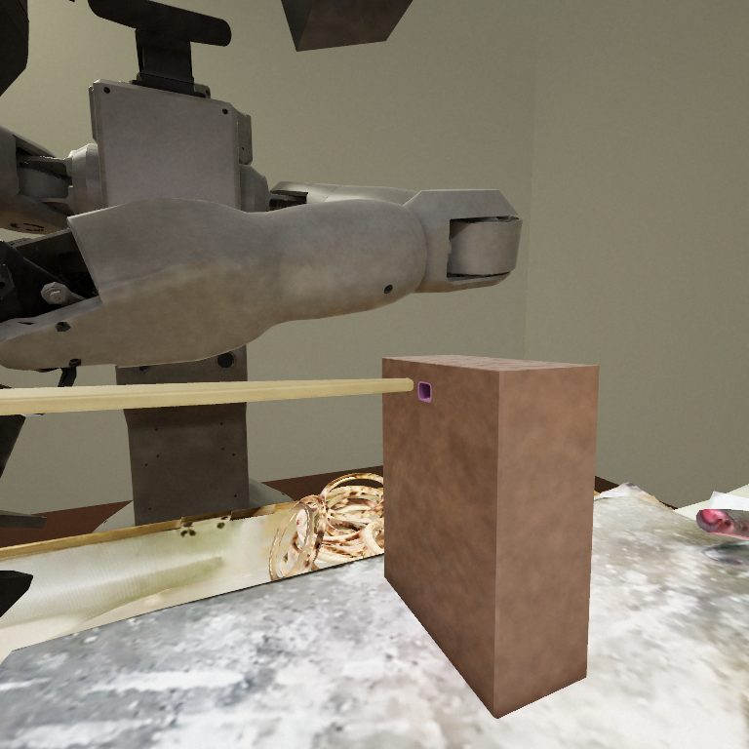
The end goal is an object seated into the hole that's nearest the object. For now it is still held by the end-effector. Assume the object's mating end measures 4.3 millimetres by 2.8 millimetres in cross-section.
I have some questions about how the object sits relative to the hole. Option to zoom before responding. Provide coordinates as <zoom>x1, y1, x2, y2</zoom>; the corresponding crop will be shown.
<zoom>280, 280, 500, 500</zoom>
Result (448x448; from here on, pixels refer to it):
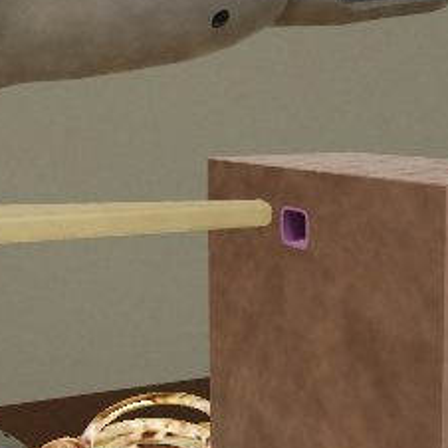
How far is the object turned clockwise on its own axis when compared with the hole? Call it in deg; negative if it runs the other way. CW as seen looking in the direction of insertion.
7
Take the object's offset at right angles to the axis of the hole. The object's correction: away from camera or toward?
Away from the camera.
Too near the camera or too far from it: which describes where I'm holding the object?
Too near the camera.
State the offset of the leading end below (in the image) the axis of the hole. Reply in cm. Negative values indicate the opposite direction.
-0.19
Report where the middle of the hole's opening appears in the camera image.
(294, 227)
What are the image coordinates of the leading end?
(266, 212)
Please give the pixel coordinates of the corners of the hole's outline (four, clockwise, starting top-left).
(282, 208), (306, 213), (306, 247), (282, 240)
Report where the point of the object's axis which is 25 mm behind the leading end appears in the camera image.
(47, 221)
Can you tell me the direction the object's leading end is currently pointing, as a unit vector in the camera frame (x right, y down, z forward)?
[0.92, -0.03, 0.39]
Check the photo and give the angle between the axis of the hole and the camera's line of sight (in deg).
60 degrees
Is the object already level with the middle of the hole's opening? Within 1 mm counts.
no
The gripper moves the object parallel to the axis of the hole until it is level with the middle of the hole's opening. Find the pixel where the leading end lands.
(310, 209)
